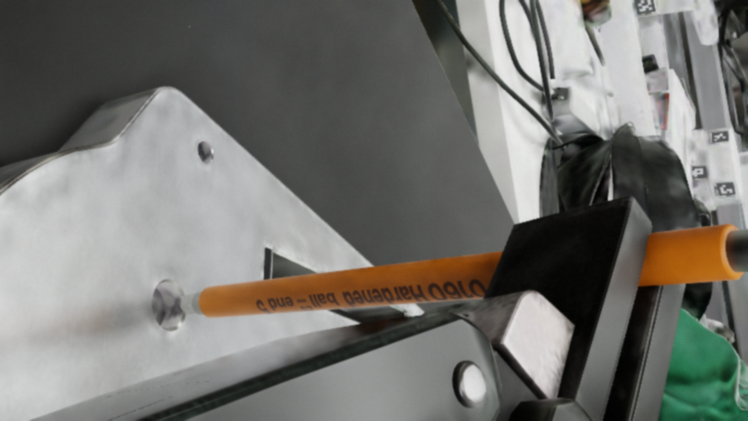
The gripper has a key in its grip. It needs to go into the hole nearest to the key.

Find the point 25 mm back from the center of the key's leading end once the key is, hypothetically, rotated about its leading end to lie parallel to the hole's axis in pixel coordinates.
(270, 293)

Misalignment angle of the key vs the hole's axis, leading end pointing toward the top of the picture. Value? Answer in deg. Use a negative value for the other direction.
1

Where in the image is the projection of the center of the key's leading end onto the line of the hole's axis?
(185, 302)

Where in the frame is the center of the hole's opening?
(169, 305)

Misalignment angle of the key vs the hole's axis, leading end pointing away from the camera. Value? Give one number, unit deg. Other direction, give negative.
20

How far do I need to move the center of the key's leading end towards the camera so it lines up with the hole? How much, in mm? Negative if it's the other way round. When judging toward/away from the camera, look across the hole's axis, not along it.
0.5

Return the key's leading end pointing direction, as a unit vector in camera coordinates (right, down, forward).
[-0.68, 0.13, 0.72]

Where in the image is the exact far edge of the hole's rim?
(184, 302)

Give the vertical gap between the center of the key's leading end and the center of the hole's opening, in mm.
5.0

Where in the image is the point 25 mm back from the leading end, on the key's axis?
(244, 298)
